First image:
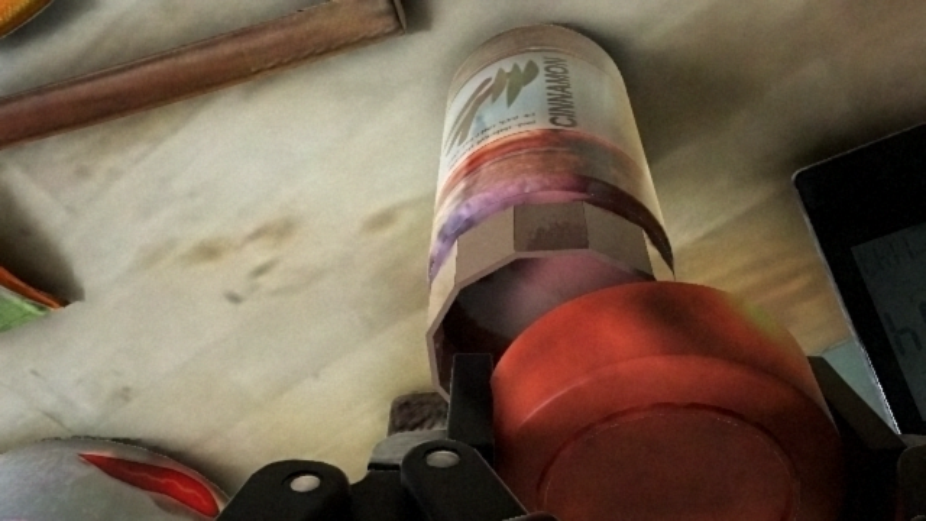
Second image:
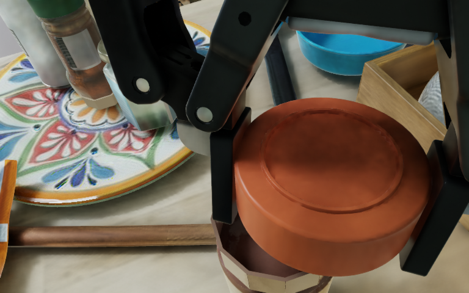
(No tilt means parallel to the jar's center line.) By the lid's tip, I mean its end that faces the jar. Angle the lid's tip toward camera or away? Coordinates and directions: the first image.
toward

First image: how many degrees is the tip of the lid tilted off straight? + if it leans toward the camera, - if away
-4°

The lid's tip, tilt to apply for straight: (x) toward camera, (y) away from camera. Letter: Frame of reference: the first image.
x

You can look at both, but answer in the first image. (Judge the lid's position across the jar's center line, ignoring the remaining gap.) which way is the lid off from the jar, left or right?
right

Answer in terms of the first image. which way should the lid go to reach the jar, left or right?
left

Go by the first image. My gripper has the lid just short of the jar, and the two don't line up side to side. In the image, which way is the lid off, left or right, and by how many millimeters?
Right, 15.1 mm
